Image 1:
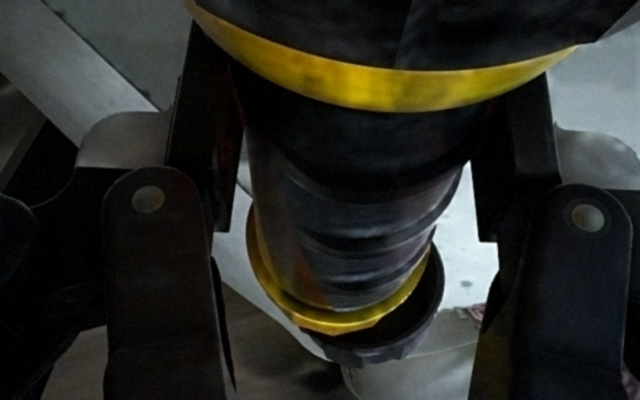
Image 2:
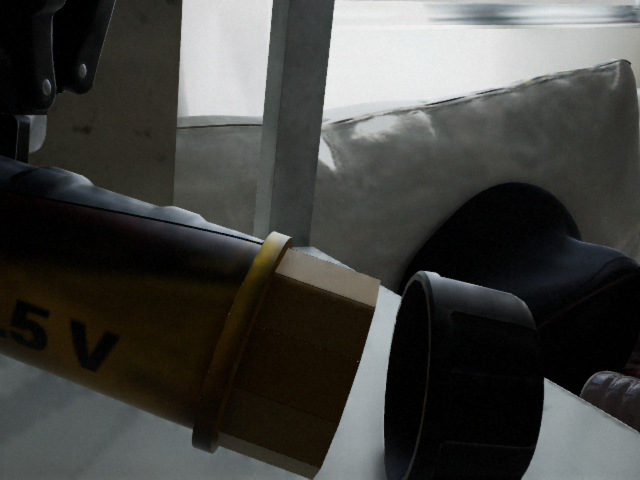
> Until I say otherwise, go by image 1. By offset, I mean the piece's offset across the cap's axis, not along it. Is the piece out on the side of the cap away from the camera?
No
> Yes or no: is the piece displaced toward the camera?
Yes
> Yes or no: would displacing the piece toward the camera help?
No
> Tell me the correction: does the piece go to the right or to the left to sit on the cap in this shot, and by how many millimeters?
To the right, 9.0 millimeters
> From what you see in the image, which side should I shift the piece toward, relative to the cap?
The right
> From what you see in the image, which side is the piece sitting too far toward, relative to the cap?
The left
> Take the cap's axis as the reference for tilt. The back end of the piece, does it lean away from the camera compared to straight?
No
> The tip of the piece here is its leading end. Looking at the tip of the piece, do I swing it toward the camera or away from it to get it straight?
Toward
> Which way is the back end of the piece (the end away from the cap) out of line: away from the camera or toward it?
Toward it
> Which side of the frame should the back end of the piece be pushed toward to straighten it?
Left
